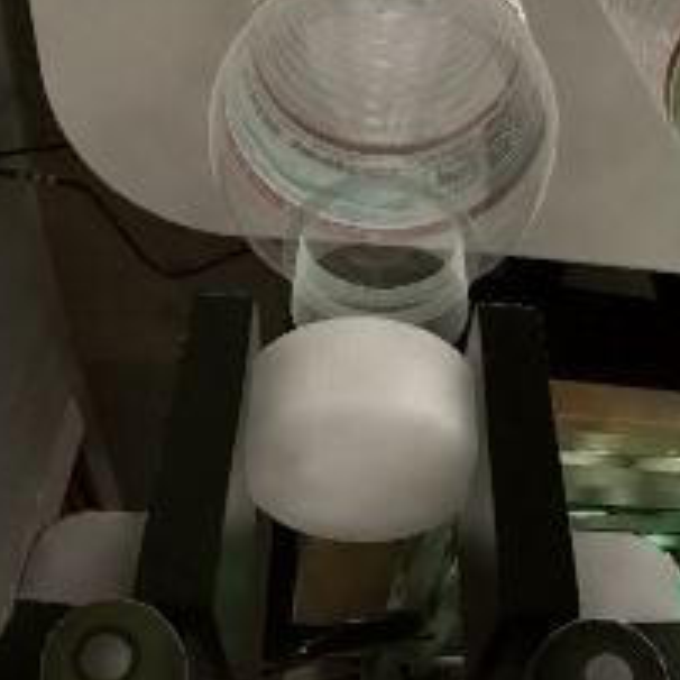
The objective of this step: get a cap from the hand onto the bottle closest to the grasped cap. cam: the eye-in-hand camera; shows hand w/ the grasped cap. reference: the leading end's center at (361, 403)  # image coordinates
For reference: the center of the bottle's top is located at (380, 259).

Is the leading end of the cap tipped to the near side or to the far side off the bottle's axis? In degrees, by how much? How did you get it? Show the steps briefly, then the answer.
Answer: If it were straight, the cap would be seen about 49° from end-on
It's seen about 49° from end-on
Its tail end leans 49 - 49 = 0°
So: 0°
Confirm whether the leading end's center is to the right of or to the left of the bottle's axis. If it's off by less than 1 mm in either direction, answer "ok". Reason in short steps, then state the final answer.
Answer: Leading end at (361, 403), bottle at (380, 259)
Gap along the axis ≈ 29.0 mm
Pushed straight on, it lands at (368, 248)
Its miss has a component of 12.7 px left
Scale that way ≈ 6.98 px/mm
Offset = 12.7 / 6.98 = 1.8 mm
So: Left
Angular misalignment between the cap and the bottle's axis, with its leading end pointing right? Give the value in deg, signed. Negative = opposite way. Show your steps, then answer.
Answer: Leading end at (361, 403)
10 mm back along its center line: (359, 473)
If it were straight, that would be at (358, 473)
The difference has a component of 1.0 px right
At about 9.19 px/mm, that's 1.0 / 9.19 = 0.1 mm
Its tail end leans asin(0.1 / 10) = 1° that way, so its leading end points left
So: -1
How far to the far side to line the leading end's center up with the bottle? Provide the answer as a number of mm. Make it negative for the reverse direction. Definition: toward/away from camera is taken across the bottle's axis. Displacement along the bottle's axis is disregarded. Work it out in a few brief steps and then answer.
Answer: Leading end at (361, 403), bottle at (380, 259)
Gap along the axis ≈ 29.0 mm
Pushed straight on, it lands at (368, 248)
Its miss has a component of 10.3 px to the near side
Scale that way ≈ 5.42 px/mm
Offset = 10.3 / 5.42 = 1.9 mm
So: 1.9
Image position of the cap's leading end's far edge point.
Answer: (359, 473)
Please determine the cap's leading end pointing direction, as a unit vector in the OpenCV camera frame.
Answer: [0.00, -0.75, 0.67]
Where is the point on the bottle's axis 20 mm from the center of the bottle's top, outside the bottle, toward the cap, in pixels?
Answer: (377, 359)
